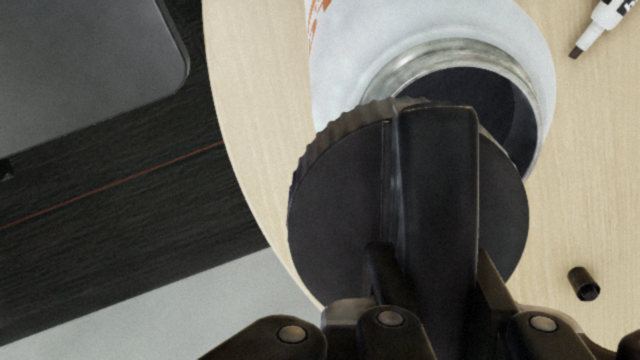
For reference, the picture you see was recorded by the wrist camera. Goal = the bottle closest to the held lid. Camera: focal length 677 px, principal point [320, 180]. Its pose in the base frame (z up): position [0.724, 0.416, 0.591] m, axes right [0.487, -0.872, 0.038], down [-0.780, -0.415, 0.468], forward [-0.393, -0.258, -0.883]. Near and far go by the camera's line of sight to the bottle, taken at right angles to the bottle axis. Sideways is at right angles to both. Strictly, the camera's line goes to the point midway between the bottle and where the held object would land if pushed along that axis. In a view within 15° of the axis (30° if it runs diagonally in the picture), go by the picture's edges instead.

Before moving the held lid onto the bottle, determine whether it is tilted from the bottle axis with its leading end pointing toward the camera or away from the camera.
Away

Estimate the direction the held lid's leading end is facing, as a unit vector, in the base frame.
[-0.08, -0.06, -0.99]

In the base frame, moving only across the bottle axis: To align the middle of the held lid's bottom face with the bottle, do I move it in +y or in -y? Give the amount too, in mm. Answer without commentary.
12.7 mm -y

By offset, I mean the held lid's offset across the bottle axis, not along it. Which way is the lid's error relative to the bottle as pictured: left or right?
Left

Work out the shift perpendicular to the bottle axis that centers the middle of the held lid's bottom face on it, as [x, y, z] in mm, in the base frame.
[18.6, -12.7, 0.0]

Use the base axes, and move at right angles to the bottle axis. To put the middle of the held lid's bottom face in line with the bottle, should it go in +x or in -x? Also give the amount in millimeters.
18.6 mm +x

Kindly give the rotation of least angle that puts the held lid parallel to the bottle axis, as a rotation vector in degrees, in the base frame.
[4, -5, 0]

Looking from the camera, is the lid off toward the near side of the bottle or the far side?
Far side

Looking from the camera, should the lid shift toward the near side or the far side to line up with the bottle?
Near side
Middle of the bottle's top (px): [455, 147]
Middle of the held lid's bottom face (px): [398, 201]
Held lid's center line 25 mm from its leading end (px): [410, 238]
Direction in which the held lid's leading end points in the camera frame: [-0.02, -0.37, 0.93]
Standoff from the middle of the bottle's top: 17.0 mm
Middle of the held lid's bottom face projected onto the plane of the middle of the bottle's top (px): [391, 175]
